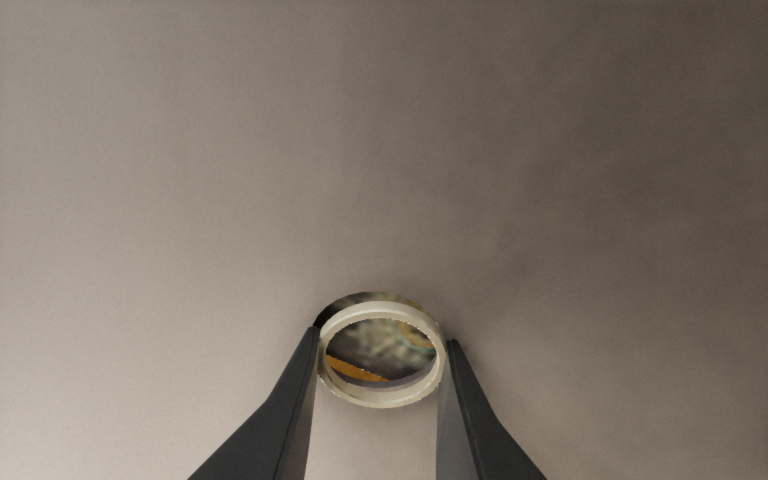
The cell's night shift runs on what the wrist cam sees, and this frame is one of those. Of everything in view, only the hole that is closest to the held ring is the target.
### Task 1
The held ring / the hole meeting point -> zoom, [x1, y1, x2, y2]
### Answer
[250, 240, 480, 470]
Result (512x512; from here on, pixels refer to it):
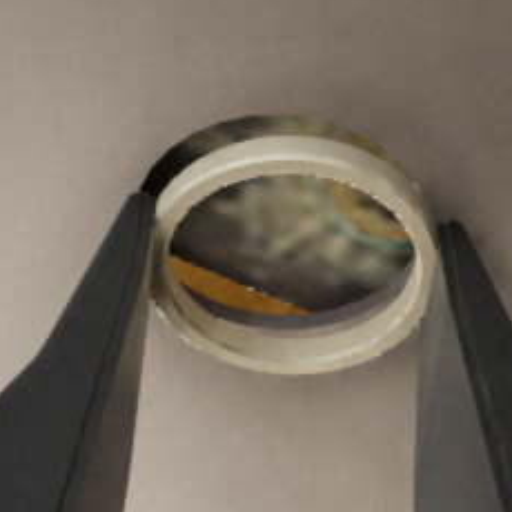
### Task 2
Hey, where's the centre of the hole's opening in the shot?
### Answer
(280, 228)
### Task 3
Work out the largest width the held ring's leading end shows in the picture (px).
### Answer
294
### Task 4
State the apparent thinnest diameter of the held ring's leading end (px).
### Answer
218
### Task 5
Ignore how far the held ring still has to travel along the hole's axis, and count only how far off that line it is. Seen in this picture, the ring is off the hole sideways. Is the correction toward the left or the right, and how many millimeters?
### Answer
Toward the left, 1 mm
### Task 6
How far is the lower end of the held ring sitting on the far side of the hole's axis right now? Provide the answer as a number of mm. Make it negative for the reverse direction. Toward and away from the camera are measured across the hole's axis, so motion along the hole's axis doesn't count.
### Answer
1
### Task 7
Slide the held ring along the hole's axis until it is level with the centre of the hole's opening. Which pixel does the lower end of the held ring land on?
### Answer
(293, 238)
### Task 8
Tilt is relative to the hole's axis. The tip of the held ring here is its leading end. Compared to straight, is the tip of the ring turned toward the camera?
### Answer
No
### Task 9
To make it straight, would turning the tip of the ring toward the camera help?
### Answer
Yes
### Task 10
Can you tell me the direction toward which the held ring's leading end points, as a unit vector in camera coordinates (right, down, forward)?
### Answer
[0.02, -0.54, 0.84]
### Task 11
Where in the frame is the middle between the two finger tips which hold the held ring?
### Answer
(297, 256)
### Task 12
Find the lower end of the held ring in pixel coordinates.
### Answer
(292, 249)
